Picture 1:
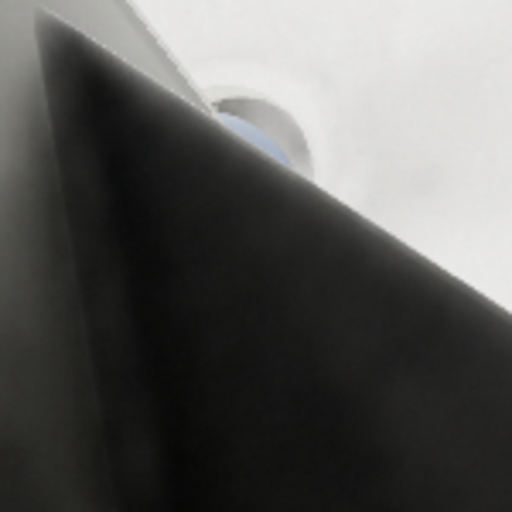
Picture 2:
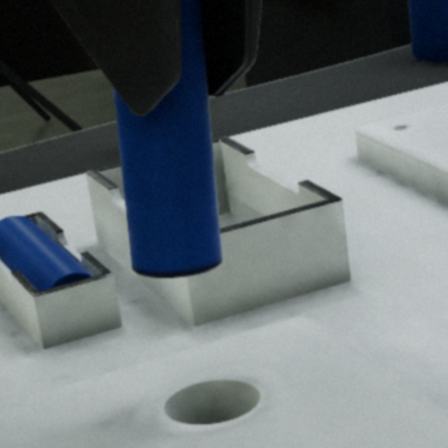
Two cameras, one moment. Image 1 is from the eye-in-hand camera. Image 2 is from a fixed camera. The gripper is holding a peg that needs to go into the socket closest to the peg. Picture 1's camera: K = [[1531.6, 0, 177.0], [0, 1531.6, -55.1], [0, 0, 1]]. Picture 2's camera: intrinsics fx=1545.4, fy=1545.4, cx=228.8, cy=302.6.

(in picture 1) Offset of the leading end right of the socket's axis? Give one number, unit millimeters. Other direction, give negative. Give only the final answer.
1.8

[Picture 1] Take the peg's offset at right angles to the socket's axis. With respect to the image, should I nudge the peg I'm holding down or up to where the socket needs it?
up

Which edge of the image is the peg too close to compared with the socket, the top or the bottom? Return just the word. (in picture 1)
bottom

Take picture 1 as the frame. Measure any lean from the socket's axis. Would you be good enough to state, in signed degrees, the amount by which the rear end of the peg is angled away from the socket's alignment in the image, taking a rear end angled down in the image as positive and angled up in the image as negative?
+6°

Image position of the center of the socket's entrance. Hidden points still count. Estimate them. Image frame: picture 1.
(224, 172)

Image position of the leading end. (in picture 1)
(208, 209)

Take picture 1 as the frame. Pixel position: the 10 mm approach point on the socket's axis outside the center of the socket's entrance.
(211, 169)

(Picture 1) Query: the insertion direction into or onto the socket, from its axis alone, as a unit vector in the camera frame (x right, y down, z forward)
[0.16, 0.18, 0.97]

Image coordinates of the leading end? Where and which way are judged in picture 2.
(177, 266)

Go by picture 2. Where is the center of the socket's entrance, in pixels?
(212, 401)

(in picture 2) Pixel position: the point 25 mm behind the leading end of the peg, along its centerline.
(163, 124)

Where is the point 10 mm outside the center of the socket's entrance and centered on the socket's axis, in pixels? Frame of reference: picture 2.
(204, 350)

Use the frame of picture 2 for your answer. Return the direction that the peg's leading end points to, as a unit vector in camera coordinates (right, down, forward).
[0.08, 0.96, 0.28]

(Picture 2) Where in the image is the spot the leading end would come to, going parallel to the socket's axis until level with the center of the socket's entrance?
(197, 394)

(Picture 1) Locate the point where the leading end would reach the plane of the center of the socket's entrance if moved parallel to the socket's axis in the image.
(243, 212)

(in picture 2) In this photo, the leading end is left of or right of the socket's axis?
Left

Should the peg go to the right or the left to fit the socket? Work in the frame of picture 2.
It should go to the right.
